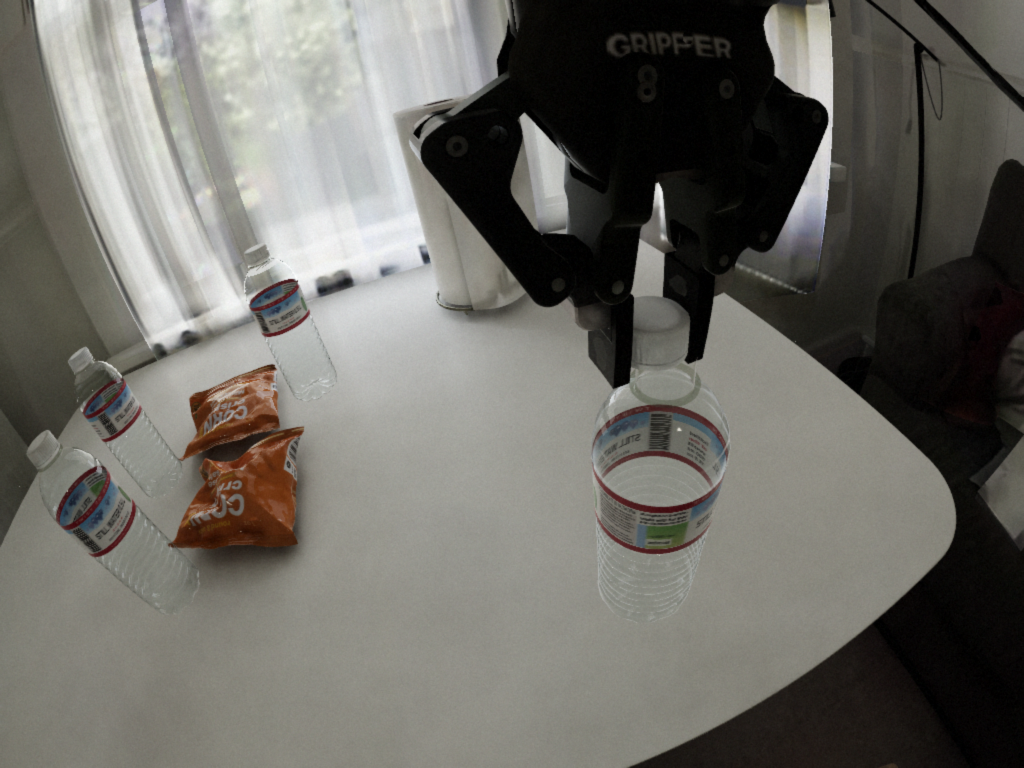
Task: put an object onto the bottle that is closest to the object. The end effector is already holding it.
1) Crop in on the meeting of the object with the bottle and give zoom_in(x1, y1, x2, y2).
zoom_in(570, 260, 750, 440)
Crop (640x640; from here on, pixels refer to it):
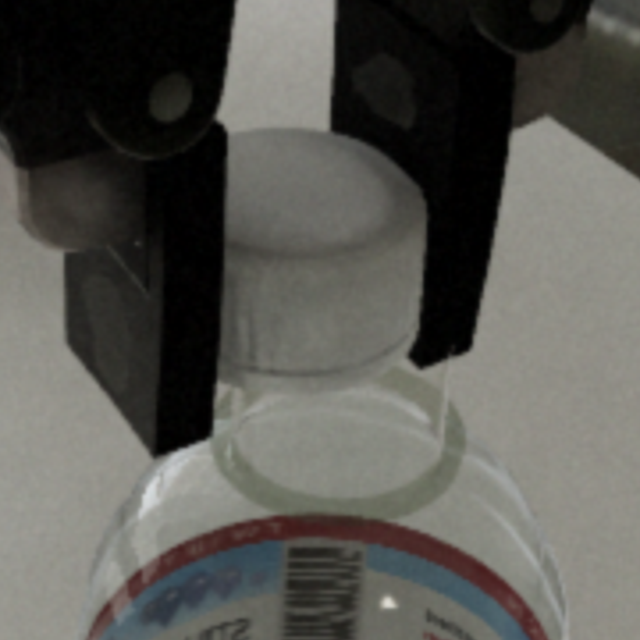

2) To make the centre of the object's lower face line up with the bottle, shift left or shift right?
Right

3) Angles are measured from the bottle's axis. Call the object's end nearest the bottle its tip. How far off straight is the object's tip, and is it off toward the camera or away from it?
2°, away from the camera

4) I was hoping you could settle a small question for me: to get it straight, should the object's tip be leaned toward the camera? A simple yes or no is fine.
Yes

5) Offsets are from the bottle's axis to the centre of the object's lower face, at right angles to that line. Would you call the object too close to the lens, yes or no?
Yes

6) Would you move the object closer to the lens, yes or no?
No

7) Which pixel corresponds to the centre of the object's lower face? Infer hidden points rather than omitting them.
(285, 310)

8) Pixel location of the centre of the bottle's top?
(338, 429)

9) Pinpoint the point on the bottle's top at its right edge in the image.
(467, 434)

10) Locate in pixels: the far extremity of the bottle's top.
(339, 352)

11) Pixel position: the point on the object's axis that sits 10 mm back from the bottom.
(289, 230)

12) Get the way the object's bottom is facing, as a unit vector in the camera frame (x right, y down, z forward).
[0.14, 0.76, 0.64]

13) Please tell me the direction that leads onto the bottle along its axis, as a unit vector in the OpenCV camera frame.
[0.16, 0.78, 0.61]

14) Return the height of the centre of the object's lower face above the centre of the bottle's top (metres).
0.0186 m

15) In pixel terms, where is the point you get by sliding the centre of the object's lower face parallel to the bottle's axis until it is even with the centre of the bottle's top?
(282, 447)

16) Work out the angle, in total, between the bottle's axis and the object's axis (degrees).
3°
